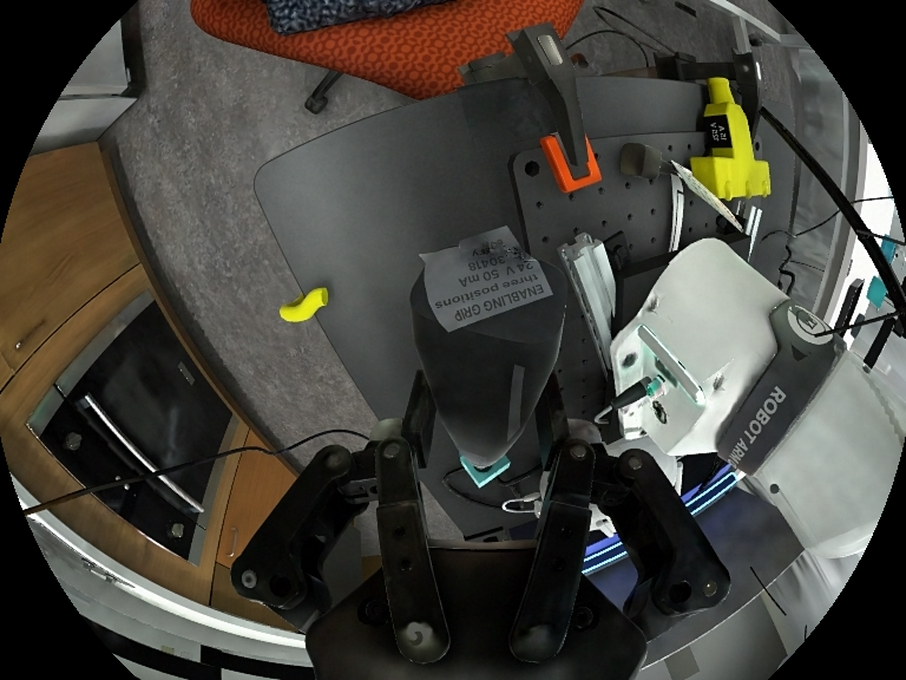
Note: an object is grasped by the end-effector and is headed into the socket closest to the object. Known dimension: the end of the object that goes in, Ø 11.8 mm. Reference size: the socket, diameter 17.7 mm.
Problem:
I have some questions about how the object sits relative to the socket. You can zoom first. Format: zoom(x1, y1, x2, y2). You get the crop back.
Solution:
zoom(440, 390, 560, 510)
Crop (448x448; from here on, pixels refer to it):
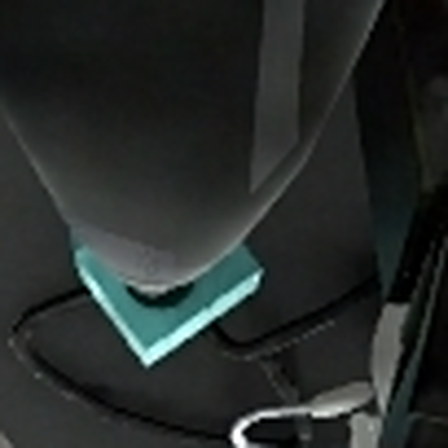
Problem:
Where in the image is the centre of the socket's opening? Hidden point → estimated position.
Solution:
[159, 273]
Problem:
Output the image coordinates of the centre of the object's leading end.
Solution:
[152, 275]
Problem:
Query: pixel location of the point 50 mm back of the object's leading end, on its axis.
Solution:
[156, 219]
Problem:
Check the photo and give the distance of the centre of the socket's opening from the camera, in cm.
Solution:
28.9 cm
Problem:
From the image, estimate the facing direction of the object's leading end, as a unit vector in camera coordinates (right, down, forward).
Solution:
[0.06, 0.57, 0.82]
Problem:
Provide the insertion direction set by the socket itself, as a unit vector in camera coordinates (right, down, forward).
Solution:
[0.08, 0.55, 0.83]
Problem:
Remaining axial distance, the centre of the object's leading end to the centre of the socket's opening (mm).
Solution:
Hard to tell when looking along the axis: probably 1 to 31 mm. A side view would help.
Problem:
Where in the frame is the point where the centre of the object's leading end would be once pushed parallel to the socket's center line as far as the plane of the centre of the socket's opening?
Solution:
[152, 283]
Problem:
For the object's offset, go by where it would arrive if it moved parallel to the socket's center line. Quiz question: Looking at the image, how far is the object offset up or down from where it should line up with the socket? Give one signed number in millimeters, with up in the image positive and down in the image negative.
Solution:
-2.3 mm
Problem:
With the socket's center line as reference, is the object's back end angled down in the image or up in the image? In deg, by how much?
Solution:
Up, 1 degree
